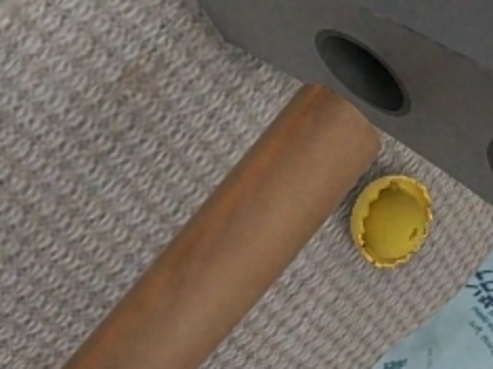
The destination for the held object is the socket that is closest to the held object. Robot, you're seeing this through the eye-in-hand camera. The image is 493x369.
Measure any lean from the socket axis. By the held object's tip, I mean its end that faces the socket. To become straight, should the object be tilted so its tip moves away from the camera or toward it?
It should be tilted so its tip moves toward the camera.

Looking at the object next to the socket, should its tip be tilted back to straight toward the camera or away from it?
Its tip should be tilted back toward the camera.

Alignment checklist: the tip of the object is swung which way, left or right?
left

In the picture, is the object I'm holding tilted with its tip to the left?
Yes

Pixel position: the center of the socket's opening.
[361, 74]

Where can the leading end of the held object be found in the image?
[340, 118]

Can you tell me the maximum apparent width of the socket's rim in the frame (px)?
105 px

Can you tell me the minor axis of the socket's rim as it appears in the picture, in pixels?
39 px

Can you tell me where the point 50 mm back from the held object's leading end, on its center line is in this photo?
[223, 260]

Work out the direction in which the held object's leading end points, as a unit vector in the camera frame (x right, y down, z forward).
[0.64, -0.76, -0.06]

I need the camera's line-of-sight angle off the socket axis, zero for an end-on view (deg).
67.1°

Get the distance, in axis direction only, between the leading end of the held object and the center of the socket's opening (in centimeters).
1.4 cm

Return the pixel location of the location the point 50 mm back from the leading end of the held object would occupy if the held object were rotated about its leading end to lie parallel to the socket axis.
[219, 255]

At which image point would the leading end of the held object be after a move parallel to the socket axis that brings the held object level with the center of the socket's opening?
[370, 84]

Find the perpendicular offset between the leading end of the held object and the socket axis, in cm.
0.4 cm
